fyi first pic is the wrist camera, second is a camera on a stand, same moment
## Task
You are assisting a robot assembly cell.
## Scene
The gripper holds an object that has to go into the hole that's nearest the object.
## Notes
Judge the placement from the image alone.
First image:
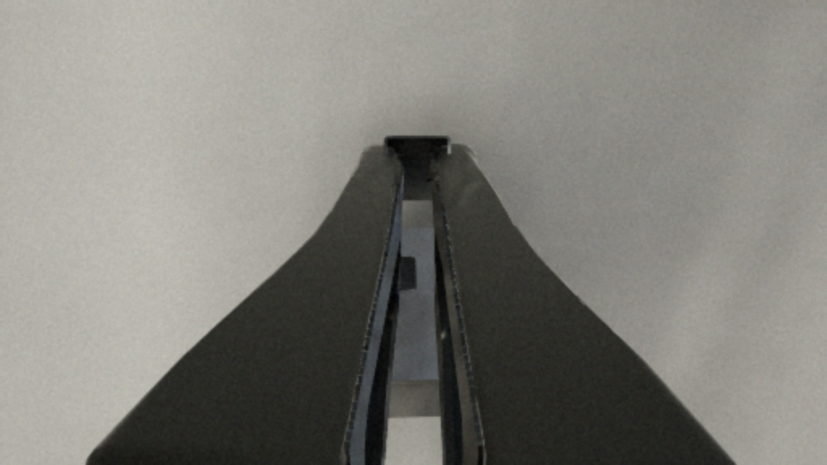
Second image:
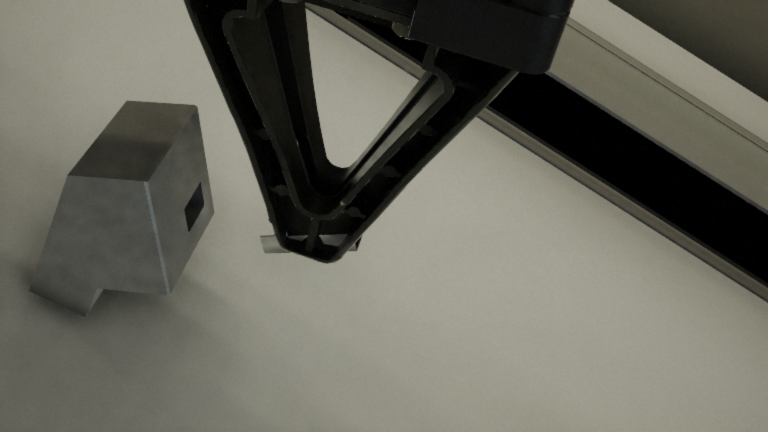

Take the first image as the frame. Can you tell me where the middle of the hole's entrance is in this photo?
[384, 273]

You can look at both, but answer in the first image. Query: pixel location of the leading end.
[419, 211]

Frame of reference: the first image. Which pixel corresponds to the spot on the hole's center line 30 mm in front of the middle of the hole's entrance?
[371, 179]

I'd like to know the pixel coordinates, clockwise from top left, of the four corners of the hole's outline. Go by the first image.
[353, 258], [415, 256], [416, 289], [352, 291]

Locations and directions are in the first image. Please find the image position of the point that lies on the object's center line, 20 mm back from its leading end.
[417, 154]

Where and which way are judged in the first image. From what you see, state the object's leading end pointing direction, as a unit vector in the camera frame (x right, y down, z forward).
[0.02, 0.38, 0.92]

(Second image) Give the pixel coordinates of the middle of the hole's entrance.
[194, 207]

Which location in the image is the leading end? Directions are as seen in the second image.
[268, 233]

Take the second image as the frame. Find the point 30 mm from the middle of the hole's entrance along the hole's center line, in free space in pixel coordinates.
[320, 217]

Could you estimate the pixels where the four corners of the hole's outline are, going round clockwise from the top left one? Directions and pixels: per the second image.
[200, 181], [204, 205], [188, 233], [184, 209]

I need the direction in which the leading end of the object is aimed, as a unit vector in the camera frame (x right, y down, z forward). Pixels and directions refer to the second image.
[-0.97, 0.03, 0.25]

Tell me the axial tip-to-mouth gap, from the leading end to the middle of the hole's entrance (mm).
19.6 mm

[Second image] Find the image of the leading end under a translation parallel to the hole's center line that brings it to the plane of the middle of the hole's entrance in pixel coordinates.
[184, 226]

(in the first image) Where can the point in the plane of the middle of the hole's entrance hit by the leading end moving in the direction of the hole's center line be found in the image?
[422, 270]

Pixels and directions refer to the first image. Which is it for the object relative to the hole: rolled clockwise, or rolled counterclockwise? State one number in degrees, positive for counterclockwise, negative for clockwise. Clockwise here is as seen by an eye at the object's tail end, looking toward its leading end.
-1.5

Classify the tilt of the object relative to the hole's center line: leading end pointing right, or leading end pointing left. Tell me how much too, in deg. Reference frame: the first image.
0.0 degrees

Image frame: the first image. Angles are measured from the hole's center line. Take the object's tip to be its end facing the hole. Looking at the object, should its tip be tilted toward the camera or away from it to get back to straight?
toward

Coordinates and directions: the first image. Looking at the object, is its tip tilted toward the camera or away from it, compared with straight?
away

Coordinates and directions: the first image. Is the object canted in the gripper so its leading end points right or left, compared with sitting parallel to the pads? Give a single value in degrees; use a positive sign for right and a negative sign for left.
1.4

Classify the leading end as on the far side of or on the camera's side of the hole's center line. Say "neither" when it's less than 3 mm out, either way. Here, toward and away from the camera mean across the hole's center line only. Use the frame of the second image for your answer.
Camera's side

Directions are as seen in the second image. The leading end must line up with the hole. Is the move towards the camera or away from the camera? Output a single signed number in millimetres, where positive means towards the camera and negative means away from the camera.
-5.2
